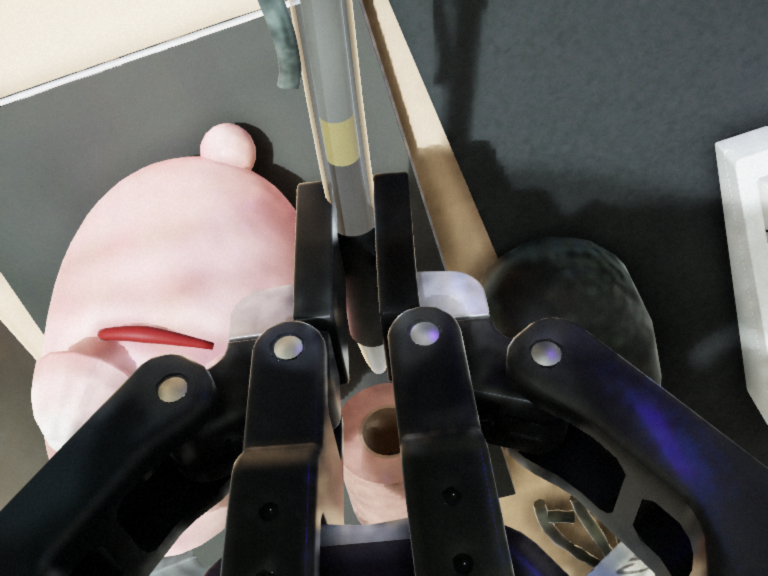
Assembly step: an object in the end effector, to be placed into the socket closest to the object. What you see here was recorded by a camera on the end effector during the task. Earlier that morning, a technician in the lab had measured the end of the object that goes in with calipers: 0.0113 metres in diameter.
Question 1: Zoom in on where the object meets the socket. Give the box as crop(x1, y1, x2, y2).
crop(290, 280, 530, 520)
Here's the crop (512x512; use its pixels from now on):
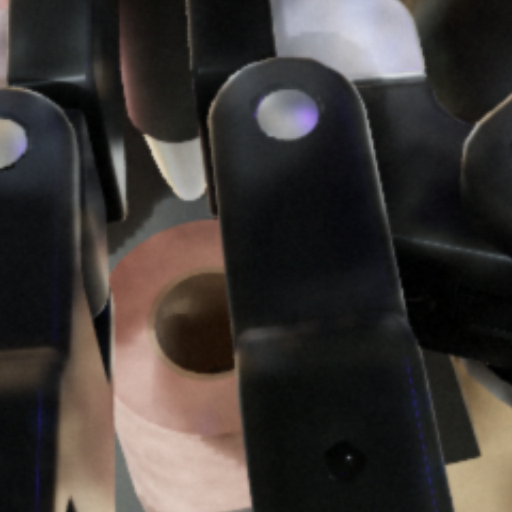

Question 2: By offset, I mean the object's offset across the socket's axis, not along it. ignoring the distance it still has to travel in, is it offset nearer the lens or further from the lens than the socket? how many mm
further from the lens, 2 mm

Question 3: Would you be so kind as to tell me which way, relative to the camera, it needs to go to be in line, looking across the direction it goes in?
Toward the camera

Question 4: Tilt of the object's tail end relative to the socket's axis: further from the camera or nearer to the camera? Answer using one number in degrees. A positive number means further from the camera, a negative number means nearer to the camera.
0

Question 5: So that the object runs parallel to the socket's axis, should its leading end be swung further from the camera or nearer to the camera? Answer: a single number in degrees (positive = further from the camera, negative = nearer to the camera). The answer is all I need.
0
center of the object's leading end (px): (189, 188)
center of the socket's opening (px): (210, 322)
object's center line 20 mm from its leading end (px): (175, 90)
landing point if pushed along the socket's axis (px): (213, 311)
